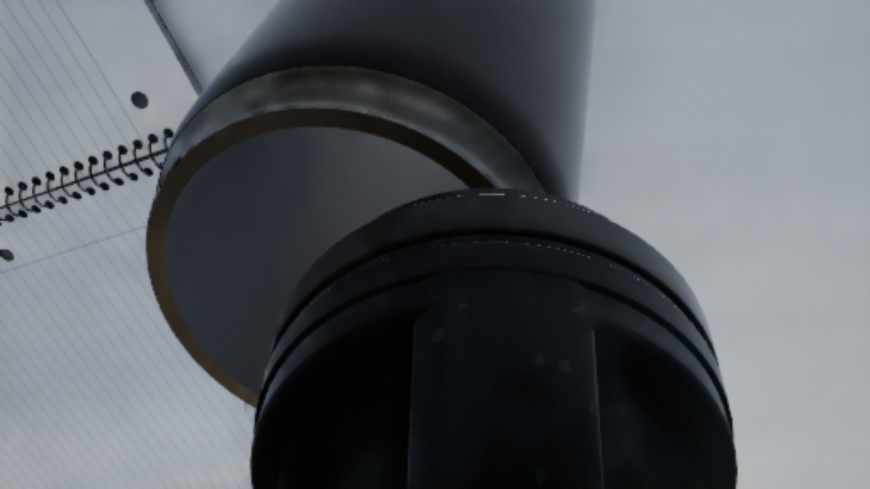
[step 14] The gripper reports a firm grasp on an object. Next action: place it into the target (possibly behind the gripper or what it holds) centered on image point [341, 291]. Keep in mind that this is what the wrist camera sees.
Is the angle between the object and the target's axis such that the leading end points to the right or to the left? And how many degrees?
7° left

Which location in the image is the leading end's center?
(490, 348)

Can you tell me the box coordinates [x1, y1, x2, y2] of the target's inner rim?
[164, 125, 525, 429]

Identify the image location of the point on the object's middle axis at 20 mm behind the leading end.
(490, 425)

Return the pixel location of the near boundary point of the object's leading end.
(546, 193)

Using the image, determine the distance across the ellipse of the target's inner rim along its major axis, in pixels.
369

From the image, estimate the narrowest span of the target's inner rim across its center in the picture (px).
289

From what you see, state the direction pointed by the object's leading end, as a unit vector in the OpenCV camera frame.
[0.05, -0.57, 0.82]

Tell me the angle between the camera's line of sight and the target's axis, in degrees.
39

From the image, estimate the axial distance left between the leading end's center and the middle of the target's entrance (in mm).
6.4

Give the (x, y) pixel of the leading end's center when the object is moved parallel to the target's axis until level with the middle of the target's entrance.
(494, 326)
